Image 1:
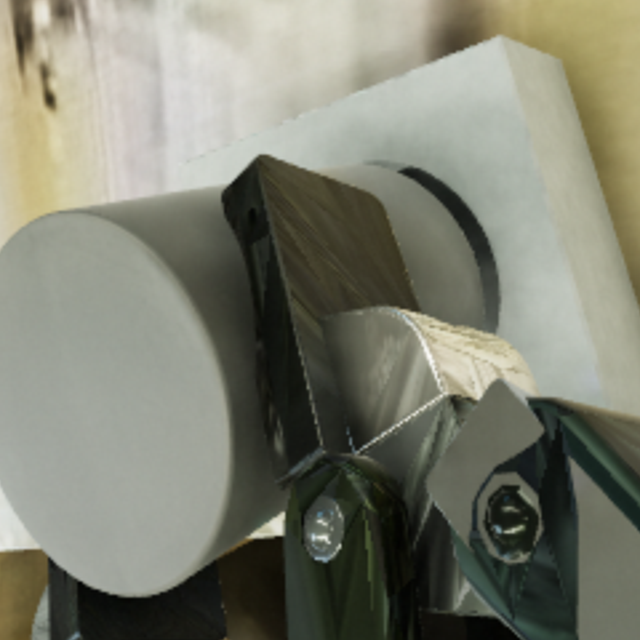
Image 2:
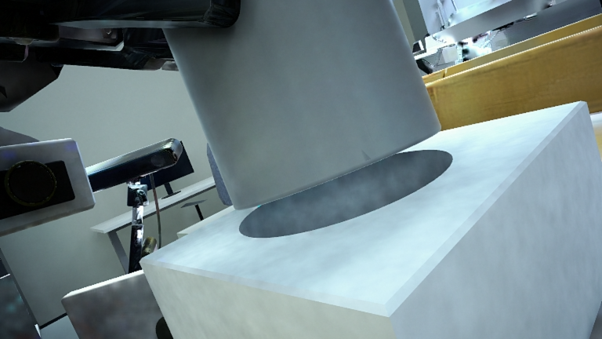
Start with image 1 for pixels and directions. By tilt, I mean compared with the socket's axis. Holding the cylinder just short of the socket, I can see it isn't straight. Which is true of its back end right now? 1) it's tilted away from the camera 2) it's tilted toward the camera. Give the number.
1
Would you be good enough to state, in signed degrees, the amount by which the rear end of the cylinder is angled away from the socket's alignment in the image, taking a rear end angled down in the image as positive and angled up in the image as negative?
+6°
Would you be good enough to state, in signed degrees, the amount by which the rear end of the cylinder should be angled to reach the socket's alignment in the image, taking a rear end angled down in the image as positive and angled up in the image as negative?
-6°
